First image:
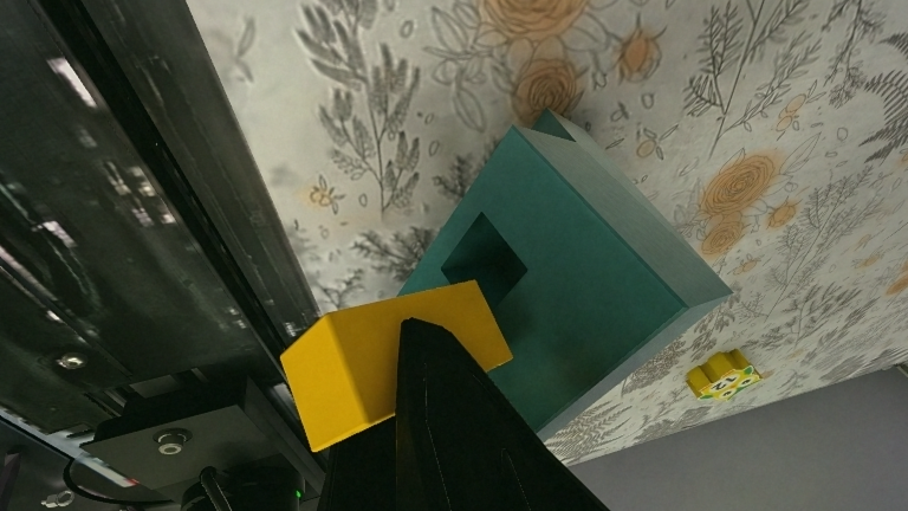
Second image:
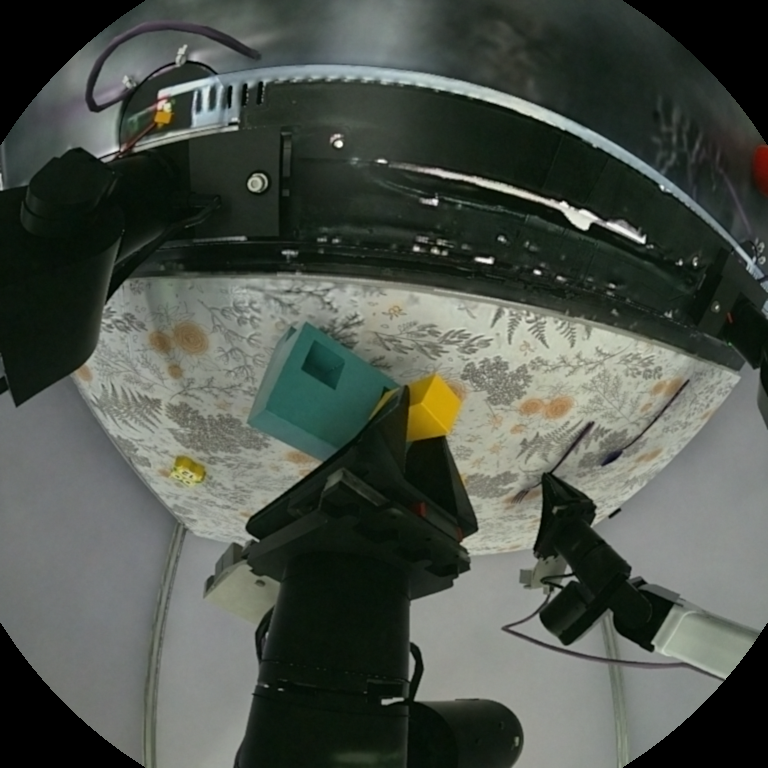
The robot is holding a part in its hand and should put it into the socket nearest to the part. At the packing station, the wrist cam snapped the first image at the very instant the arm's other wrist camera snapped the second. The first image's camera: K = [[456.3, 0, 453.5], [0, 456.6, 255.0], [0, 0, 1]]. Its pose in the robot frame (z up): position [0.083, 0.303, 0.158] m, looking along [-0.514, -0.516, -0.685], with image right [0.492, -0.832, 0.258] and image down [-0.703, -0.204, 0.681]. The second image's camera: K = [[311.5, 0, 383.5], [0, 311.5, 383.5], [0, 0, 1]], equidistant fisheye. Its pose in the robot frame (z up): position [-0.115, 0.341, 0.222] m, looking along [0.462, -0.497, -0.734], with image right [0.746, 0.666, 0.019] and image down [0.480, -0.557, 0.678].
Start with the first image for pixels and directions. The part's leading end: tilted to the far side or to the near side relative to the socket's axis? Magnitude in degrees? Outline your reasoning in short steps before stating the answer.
If it were straight, the part would be seen about 44° from end-on
It's seen about 44° from end-on
Its back end leans 44 - 44 = 0°
=> 0 degrees
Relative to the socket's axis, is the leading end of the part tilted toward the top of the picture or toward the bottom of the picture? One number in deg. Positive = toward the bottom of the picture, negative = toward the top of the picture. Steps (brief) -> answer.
Leading end at (466, 334)
50 mm back along its center line: (318, 386)
If it were straight, that would be at (313, 369)
The difference has a component of 17.4 px toward the bottom of the picture
At about 4.59 px/mm, that's 17.4 / 4.59 = 3.8 mm
Its back end leans asin(3.8 / 50) = 4° that way, so its leading end points toward the top of the picture
=> -4
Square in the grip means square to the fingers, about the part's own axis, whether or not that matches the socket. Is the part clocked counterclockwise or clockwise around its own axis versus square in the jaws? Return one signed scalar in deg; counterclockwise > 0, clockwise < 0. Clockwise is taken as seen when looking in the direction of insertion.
-3
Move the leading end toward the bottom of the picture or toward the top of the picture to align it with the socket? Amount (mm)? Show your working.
Leading end at (466, 334), socket at (480, 269)
Gap along the axis ≈ 11.9 mm
Pushed straight in, it lands at (491, 328)
Its miss has a component of 60.5 px toward the bottom of the picture
Scale that way ≈ 3.12 px/mm
Offset = 60.5 / 3.12 = 19.4 mm
=> Up, 19.4 mm
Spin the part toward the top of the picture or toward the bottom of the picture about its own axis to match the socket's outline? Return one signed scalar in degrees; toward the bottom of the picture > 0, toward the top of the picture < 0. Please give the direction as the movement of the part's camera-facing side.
-15
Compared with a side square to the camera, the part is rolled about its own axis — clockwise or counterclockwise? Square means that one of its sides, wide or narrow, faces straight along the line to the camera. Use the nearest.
Counterclockwise
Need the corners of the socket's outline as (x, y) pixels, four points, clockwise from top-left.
(481, 210), (528, 270), (479, 326), (440, 268)
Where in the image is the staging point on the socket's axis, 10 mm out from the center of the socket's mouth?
(459, 270)
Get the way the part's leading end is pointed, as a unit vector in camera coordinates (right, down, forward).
[0.67, -0.10, 0.73]
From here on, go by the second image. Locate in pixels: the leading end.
(389, 418)
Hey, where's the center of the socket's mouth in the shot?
(393, 408)
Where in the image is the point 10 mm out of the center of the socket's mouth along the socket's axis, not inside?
(402, 405)
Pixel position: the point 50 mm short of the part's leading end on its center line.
(443, 403)
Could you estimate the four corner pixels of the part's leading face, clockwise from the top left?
(385, 392), (409, 417), (394, 444), (368, 419)
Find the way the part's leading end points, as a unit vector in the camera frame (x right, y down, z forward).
[-0.60, 0.25, 0.76]
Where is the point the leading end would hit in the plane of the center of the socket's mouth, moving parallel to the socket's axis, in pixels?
(379, 422)
